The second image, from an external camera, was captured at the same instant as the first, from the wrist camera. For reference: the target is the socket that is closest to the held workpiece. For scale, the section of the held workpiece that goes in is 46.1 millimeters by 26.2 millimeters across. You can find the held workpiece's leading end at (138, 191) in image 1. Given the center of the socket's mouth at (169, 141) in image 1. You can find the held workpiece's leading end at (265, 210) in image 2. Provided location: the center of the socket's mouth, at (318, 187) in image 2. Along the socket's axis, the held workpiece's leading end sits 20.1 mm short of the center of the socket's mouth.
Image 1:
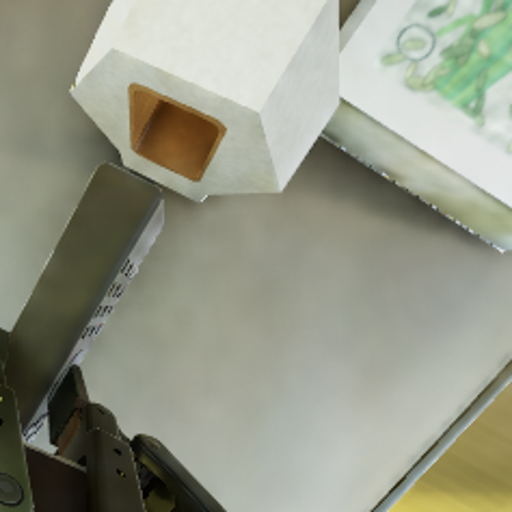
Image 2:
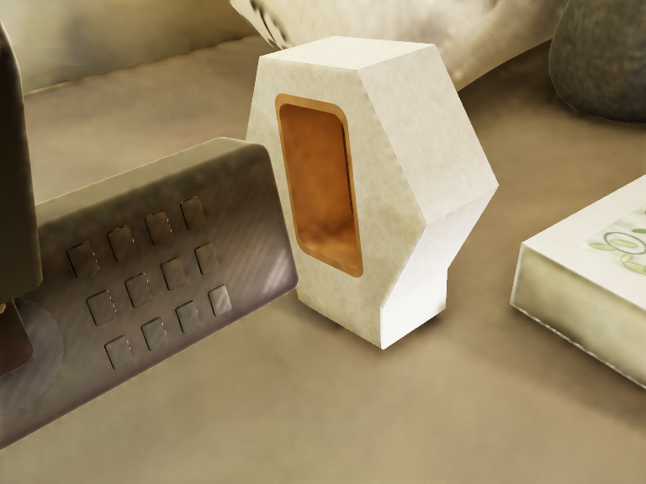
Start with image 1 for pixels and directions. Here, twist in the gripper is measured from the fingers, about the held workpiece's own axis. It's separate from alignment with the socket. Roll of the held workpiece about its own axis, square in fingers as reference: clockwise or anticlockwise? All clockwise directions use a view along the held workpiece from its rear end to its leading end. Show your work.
Across its leading end, its midline runs from (112, 178) to (165, 205)
Square in the fingers, that would run from (112, 175) to (163, 207)
So it's rolled about 25° anticlockwise
Answer: Anticlockwise
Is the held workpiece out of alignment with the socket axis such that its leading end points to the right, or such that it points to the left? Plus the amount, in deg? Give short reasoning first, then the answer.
Leading end at (138, 191)
50 mm back along its center line: (75, 302)
If it were straight, that would be at (76, 303)
The difference has a component of 1.7 px to the left
At about 2.29 px/mm, that's 1.7 / 2.29 = 0.7 mm
Its rear end leans asin(0.7 / 50) = 1° that way, so its leading end points to the right
Answer: 1° right
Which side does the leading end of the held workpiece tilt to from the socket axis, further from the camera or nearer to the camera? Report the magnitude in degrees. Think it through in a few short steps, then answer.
If it were straight, the held workpiece would be seen about 77° from end-on
It's seen about 78° from end-on
Its rear end leans 78 - 77 = 1° further from the camera, so its leading end points nearer to the camera
Answer: 1° nearer
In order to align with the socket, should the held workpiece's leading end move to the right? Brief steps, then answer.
Leading end at (138, 191), socket at (169, 141)
Gap along the axis ≈ 20.1 mm
Pushed straight in, it lands at (166, 140)
Its miss has a component of 2.8 px to the left
Scale that way ≈ 2.63 px/mm
Offset = 2.8 / 2.63 = 1.1 mm
Answer: Yes
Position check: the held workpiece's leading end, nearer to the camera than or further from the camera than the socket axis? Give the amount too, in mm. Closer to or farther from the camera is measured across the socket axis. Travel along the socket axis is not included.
0.6 mm further
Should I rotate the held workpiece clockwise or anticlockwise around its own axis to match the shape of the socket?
Clockwise
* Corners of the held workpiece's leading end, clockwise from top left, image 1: (102, 156), (164, 187), (166, 218), (119, 194)
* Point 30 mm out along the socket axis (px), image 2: (239, 221)
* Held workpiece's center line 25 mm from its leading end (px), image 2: (192, 243)
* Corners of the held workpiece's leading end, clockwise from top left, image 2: (226, 135), (270, 143), (304, 285), (260, 265)
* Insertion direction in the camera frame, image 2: [0.76, -0.38, 0.53]
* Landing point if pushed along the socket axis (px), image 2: (316, 187)
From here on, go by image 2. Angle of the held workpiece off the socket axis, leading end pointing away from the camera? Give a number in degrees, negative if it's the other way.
-2
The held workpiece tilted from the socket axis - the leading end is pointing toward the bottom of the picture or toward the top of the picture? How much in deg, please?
1° up
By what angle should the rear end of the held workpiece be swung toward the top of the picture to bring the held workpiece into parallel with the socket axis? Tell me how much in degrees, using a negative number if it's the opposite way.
1
